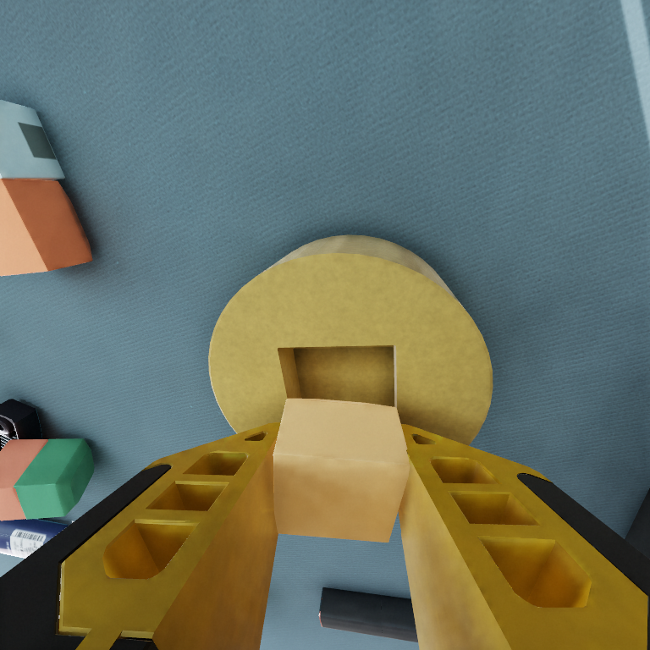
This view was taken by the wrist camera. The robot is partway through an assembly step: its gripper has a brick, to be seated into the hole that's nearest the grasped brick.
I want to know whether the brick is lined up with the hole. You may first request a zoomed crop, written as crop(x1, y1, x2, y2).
crop(220, 270, 450, 500)
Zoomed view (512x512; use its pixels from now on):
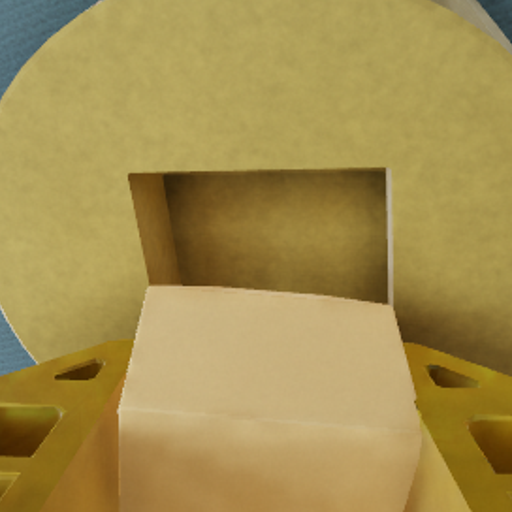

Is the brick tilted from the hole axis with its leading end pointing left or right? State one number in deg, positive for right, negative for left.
-7

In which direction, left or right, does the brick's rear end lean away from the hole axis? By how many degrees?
7 degrees right

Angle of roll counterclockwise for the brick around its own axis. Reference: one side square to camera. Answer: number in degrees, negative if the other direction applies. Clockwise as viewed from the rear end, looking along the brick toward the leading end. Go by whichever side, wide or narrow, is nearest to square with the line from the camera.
-5

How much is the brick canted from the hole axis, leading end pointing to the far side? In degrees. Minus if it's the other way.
-1

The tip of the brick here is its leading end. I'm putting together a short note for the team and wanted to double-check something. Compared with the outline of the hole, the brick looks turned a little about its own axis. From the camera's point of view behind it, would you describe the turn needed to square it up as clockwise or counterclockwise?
Counterclockwise

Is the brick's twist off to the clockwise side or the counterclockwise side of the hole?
clockwise

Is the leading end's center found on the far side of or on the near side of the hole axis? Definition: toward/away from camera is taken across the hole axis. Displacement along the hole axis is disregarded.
far side

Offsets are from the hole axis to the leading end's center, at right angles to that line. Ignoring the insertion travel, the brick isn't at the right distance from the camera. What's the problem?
It's too far from the camera.
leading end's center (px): [259, 356]
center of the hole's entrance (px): [265, 279]
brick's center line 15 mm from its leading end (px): [259, 446]
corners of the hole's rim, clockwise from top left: [126, 172], [391, 167], [394, 376], [166, 367]
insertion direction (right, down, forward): [0.16, -0.41, 0.90]
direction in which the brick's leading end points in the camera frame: [0.04, -0.44, 0.90]
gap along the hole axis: 5.5 mm
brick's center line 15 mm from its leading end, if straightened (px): [245, 443]
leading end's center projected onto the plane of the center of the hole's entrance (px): [263, 330]
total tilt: 7 degrees
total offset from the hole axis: 10.1 mm
